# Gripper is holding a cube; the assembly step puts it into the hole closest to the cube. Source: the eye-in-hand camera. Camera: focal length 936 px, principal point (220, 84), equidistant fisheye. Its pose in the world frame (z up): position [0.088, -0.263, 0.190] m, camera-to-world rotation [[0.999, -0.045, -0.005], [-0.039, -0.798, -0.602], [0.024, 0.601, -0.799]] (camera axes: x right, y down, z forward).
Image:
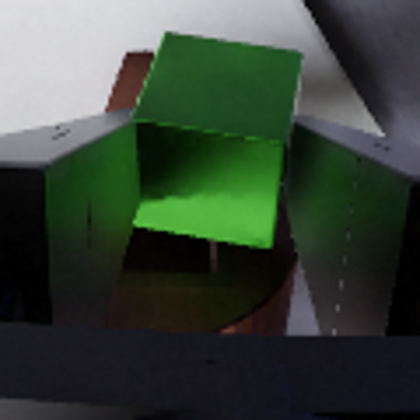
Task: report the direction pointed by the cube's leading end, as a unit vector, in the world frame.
[-0.09, -1.00, -0.04]

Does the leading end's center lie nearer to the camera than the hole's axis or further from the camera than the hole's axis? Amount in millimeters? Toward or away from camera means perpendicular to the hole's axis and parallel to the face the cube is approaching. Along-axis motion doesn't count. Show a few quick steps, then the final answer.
Leading end at (214, 189), hole at (140, 216)
Gap along the axis ≈ 5.5 mm
Pushed straight in, it lands at (213, 209)
Its miss has a component of 9.6 px further from the camera
Scale that way ≈ 3.55 px/mm
Offset = 9.6 / 3.55 = 2.7 mm
Answer: 2.7 mm further

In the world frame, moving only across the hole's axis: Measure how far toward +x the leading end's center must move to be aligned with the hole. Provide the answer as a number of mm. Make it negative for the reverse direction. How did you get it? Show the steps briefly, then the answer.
Move to the right ≈ -14.3 mm, along [1.00, -0.09, 0.01]
Move further from the camera ≈ -2.7 mm, along [0.01, 0.00, -1.00]
x: -14.3 × 1.0 + -2.7 × 0.01 = -14.3 mm
Answer: -14.3

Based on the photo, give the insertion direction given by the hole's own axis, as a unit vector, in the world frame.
[-0.09, -1.00, 0.00]

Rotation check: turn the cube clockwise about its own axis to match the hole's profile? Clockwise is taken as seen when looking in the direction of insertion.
no

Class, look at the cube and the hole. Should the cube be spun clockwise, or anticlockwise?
anticlockwise

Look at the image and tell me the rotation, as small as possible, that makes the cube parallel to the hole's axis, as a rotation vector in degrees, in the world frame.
[-2, 0, 0]

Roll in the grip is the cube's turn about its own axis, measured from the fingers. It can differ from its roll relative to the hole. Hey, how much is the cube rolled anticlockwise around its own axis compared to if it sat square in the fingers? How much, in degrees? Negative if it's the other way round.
-10

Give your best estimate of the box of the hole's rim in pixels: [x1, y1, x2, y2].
[59, 165, 216, 273]

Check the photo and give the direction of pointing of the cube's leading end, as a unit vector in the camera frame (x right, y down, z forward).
[-0.05, 0.77, 0.63]

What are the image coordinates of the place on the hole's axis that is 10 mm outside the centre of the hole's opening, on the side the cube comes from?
(140, 179)

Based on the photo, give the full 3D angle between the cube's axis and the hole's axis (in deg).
2
